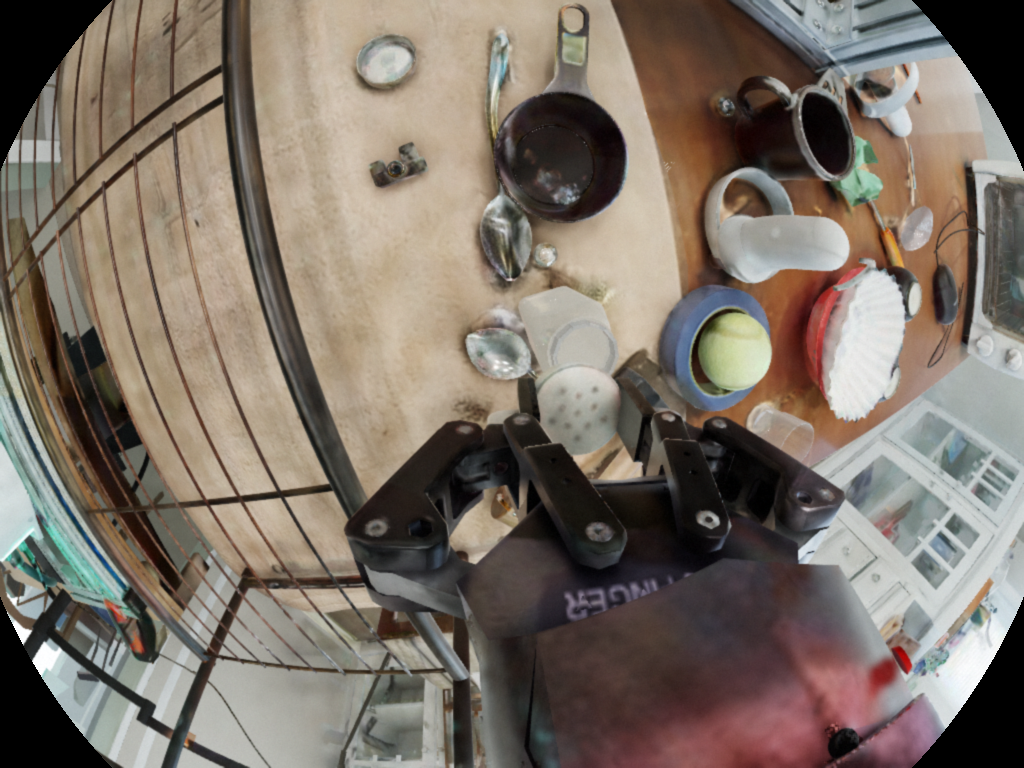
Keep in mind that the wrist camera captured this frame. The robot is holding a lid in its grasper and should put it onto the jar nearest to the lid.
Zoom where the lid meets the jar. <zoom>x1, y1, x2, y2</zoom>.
<zoom>420, 320, 620, 520</zoom>
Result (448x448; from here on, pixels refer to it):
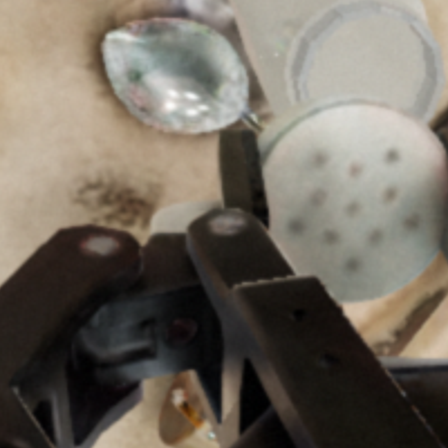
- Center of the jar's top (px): [373, 82]
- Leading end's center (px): [338, 188]
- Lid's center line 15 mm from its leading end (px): [353, 204]
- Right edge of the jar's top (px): [446, 80]
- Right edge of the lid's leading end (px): [433, 184]
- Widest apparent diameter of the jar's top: 152 px
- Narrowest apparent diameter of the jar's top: 139 px
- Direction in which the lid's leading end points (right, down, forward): [-0.04, -0.16, 0.99]
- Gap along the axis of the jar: 23.7 mm
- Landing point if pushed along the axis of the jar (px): [315, 146]
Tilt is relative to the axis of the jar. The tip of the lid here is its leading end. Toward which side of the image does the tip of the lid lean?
Right
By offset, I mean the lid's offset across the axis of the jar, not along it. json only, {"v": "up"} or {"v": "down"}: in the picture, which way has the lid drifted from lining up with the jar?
{"v": "down"}
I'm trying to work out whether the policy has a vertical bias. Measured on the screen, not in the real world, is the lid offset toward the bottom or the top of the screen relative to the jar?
Bottom
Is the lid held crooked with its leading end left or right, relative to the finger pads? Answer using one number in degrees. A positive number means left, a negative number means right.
0
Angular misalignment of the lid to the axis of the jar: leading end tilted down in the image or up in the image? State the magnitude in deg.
Down, 12°
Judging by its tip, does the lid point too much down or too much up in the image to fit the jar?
down
